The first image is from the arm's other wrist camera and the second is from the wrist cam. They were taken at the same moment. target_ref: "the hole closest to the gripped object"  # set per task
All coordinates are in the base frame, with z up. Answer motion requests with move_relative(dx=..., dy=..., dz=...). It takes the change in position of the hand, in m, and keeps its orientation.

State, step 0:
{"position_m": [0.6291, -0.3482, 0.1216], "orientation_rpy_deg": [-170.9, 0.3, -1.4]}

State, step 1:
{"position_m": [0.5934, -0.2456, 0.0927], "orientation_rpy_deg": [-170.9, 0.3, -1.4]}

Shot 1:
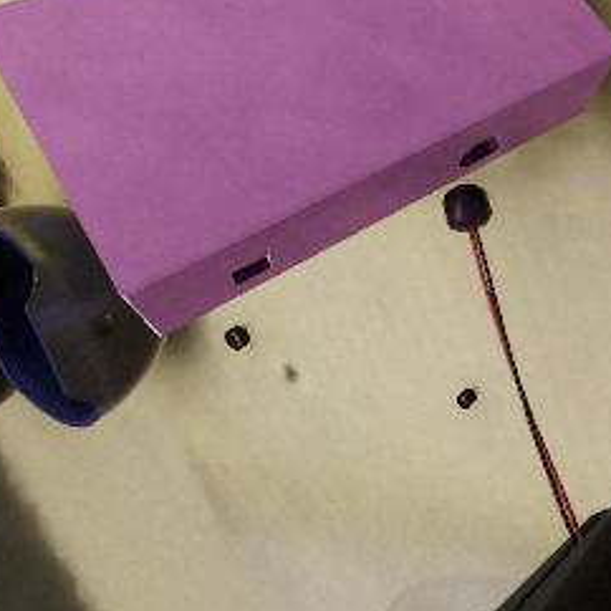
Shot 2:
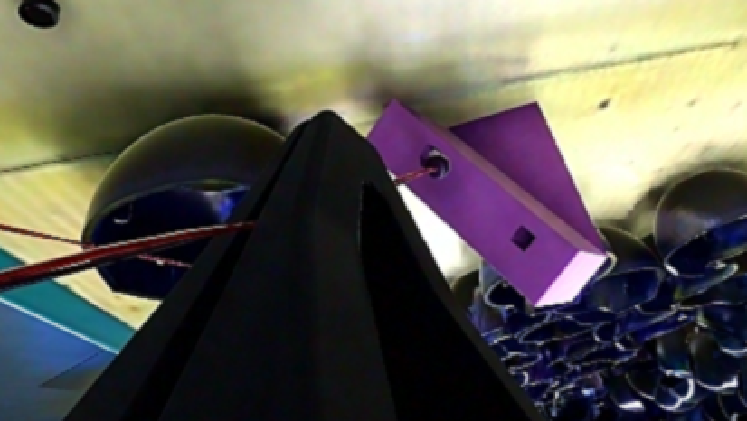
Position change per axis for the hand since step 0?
[-0.0357, 0.1026, -0.0289]
